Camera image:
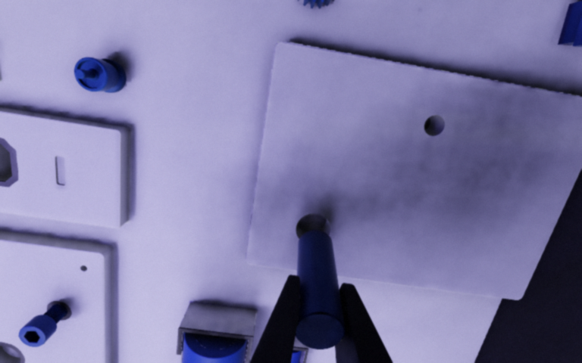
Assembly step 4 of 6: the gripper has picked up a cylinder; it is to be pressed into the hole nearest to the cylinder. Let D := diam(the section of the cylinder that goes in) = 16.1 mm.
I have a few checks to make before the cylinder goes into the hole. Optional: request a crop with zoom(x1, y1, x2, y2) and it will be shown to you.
zoom(240, 180, 400, 340)
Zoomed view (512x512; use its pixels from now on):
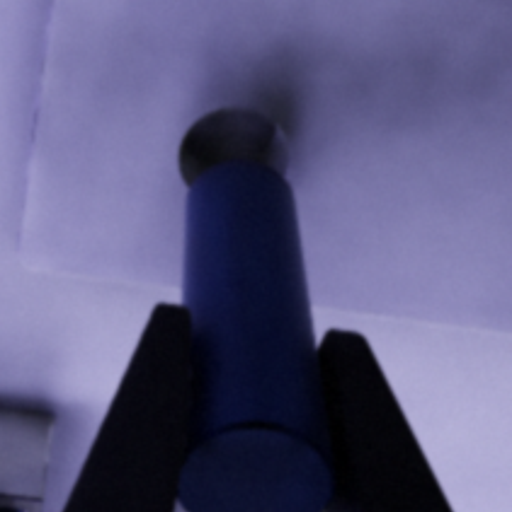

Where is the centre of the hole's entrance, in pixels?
(234, 158)

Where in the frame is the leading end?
(240, 205)

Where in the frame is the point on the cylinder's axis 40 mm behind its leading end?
(251, 414)

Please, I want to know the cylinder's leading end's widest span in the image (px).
110 px

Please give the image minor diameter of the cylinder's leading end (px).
92 px

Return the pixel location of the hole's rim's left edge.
(179, 168)

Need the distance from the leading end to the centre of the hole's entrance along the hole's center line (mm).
8.1 mm

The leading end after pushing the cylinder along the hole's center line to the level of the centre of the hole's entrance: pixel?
(235, 179)

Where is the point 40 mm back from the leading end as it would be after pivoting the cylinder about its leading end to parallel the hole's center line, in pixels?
(275, 387)

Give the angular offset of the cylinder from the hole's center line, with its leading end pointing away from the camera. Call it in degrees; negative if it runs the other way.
-4

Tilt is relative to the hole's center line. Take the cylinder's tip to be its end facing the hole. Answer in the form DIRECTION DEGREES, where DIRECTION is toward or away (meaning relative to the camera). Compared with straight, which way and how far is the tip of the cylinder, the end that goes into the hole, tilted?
toward 4

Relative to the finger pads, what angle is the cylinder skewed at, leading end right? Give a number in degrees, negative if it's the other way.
2
